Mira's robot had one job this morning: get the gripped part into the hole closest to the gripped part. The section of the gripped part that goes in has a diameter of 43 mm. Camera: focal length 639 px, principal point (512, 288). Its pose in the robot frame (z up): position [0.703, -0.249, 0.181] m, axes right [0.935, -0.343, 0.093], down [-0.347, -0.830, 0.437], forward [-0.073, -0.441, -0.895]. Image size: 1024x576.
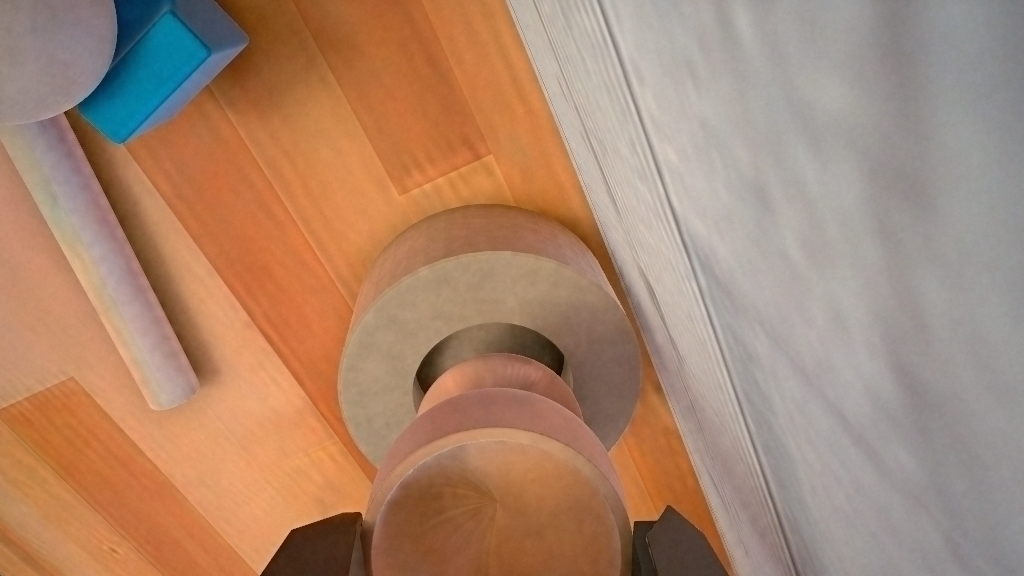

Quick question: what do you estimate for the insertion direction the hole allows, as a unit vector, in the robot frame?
[0.00, 0.00, -1.00]
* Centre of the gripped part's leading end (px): (499, 432)
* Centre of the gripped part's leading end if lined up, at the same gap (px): (496, 422)
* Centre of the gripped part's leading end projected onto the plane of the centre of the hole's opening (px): (496, 402)

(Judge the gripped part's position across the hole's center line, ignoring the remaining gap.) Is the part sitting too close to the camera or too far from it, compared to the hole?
Too far

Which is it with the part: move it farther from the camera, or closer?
Move it closer to the camera, 3.3 mm.

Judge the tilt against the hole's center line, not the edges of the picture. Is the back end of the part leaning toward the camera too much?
Yes

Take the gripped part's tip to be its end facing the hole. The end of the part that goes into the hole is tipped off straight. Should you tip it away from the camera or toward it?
toward

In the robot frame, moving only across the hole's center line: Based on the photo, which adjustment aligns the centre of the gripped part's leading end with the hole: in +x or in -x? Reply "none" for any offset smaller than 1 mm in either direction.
none

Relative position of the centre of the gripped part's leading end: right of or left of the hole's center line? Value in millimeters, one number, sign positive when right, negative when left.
0.4
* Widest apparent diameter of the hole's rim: 161 px
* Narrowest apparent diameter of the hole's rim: 132 px
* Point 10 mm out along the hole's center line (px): (496, 415)

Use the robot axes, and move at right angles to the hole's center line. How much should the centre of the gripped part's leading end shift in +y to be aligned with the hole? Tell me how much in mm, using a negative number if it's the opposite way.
3.2
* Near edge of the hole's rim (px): (485, 323)
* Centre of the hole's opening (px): (493, 392)

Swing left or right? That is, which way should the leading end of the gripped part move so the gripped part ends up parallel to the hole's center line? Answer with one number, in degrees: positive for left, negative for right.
3

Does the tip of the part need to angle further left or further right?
Further left

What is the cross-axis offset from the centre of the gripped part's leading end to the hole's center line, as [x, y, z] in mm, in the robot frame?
[0.5, 3.2, 0.0]
